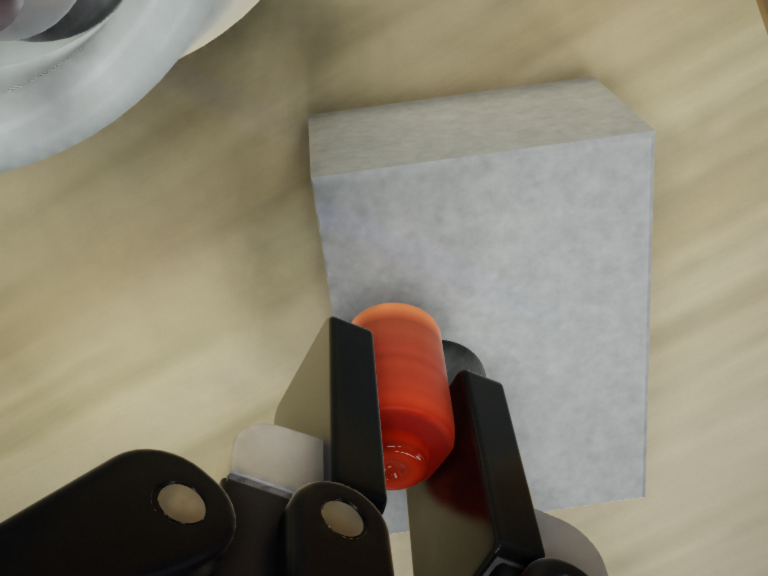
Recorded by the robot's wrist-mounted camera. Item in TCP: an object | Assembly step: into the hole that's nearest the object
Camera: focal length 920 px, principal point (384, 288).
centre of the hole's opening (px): (432, 386)
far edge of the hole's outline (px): (441, 429)
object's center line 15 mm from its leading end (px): (392, 403)
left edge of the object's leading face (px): (347, 341)
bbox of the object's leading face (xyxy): [346, 301, 440, 369]
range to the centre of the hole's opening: 16.3 cm
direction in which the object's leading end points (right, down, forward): [0.02, -0.65, 0.76]
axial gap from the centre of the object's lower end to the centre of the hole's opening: 2.2 mm
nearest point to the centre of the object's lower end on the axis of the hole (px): (434, 393)
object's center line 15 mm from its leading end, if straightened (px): (403, 385)
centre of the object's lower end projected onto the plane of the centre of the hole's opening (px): (392, 329)
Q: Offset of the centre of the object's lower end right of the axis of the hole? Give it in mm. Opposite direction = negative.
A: -4.7
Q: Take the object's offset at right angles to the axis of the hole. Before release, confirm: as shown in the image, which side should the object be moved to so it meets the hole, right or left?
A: Right
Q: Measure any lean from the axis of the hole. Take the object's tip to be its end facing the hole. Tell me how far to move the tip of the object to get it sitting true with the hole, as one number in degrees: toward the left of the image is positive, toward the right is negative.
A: 8°
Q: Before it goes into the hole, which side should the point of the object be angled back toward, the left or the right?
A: It should be angled back toward the left.
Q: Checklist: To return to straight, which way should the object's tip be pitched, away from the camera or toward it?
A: The tip should be pitched 12° away from the camera.
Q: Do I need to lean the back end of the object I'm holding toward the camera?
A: Yes.
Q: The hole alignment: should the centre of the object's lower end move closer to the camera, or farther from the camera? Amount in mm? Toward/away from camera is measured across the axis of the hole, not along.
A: 13.1 mm farther
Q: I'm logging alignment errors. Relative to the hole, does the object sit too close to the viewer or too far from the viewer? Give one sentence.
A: It sits too close to the viewer.
